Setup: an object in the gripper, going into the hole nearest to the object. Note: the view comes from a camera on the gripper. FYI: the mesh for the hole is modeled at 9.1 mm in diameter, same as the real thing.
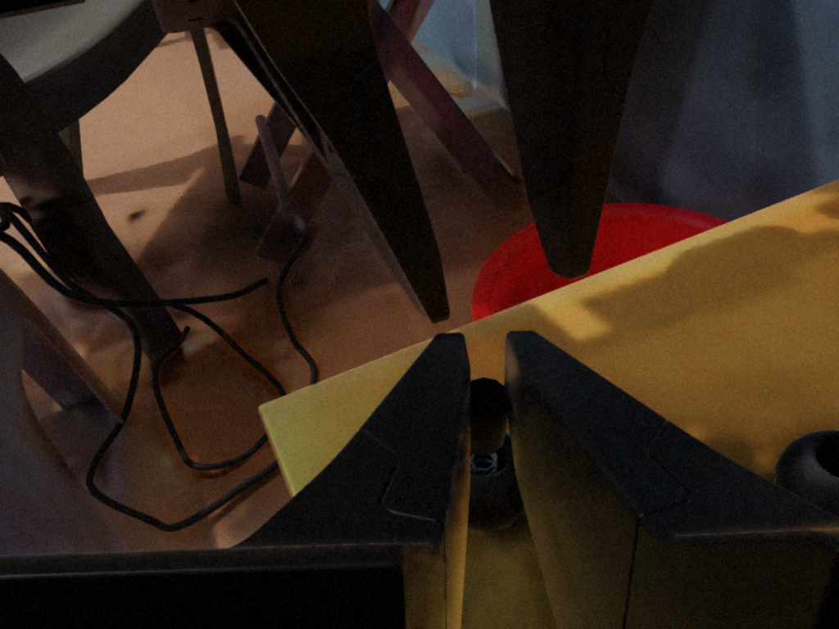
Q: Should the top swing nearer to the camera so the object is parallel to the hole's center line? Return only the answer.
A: no

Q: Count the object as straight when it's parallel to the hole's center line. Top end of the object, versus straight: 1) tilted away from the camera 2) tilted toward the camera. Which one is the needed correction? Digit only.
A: 1

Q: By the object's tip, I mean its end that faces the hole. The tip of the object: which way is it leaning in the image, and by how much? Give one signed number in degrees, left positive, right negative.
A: 4°

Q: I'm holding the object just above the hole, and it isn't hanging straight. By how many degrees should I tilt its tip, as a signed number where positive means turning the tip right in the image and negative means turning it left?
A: 4°

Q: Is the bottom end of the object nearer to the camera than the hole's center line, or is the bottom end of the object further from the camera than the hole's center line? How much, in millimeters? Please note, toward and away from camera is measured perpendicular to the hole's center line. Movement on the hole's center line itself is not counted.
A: 0.4 mm nearer
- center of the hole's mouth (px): [483, 453]
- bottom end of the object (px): [481, 435]
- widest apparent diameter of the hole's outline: 53 px
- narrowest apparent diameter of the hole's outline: 43 px
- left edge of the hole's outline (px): [456, 454]
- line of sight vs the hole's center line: 37°
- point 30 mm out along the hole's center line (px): [475, 325]
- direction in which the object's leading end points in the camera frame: [0.02, 0.60, 0.80]
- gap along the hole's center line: 5.2 mm
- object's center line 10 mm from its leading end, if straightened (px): [478, 395]
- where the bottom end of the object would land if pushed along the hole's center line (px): [482, 455]
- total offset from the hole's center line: 0.4 mm
